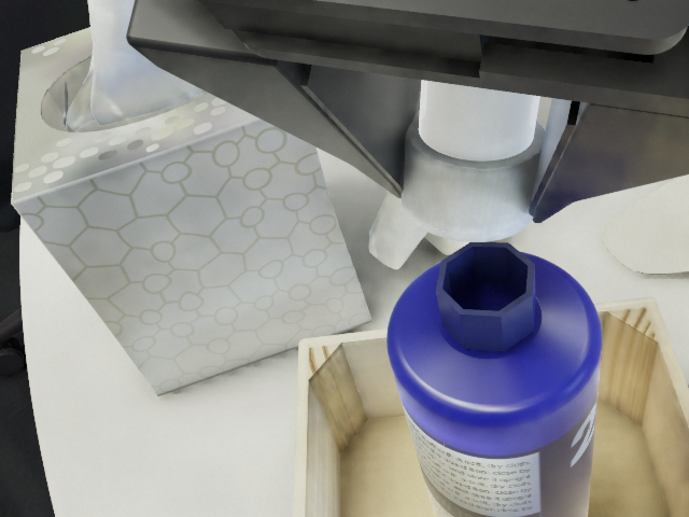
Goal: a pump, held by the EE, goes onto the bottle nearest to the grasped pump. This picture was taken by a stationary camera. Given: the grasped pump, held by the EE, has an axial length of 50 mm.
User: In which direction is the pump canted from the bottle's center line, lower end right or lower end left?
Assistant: left

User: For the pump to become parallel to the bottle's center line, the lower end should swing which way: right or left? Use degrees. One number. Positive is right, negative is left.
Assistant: 10

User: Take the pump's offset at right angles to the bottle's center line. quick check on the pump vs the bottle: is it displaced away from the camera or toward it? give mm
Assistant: away from the camera, 6.7 mm

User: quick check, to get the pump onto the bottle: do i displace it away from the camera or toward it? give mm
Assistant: toward the camera, 6.7 mm

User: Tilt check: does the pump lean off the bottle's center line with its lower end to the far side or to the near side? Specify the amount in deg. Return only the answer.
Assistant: near side, 9°
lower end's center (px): (467, 201)
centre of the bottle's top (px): (485, 277)
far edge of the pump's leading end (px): (462, 165)
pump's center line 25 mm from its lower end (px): (479, 92)
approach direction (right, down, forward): [0.20, 0.65, 0.73]
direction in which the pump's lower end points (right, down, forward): [0.02, 0.77, 0.64]
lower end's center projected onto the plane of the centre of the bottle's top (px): (473, 255)
